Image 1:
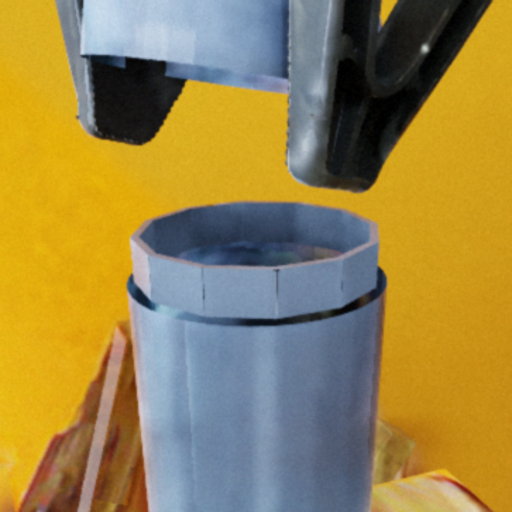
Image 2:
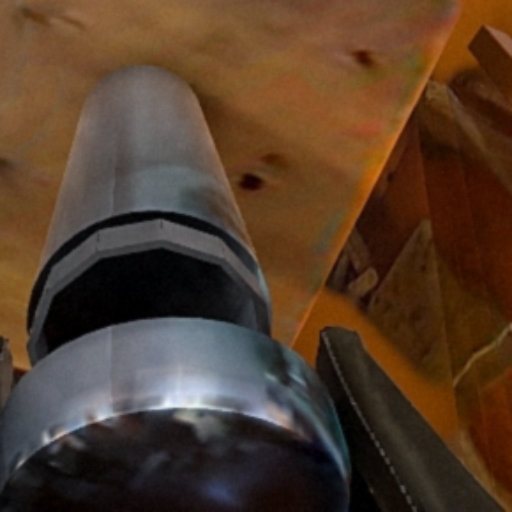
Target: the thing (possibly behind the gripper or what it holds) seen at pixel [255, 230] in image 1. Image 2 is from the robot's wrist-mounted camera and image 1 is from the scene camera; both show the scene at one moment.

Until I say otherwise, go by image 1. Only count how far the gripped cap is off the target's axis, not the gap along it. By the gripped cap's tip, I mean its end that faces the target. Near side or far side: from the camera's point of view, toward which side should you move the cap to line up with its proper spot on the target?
Far side

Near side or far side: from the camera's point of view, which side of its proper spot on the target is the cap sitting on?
Near side

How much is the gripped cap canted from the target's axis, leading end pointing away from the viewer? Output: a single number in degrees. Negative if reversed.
-9

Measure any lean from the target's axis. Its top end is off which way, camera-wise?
Away from the camera.

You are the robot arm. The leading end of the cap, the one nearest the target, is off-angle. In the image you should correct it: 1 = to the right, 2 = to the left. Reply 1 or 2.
1

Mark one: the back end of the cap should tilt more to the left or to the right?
left
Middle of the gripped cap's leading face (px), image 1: (230, 80)
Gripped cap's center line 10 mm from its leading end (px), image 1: (239, 8)
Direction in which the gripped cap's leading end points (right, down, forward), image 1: [-0.14, 0.93, 0.34]
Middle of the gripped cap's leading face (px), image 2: (167, 441)
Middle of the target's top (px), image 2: (151, 353)
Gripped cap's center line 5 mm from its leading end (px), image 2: (169, 478)
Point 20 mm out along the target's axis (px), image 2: (155, 443)
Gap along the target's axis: 23.8 mm
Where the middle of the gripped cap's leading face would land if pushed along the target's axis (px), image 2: (160, 334)
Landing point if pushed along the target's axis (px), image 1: (233, 233)

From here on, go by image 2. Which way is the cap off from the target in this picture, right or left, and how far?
Right, 1.6 mm

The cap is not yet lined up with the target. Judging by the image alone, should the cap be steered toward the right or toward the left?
Toward the left
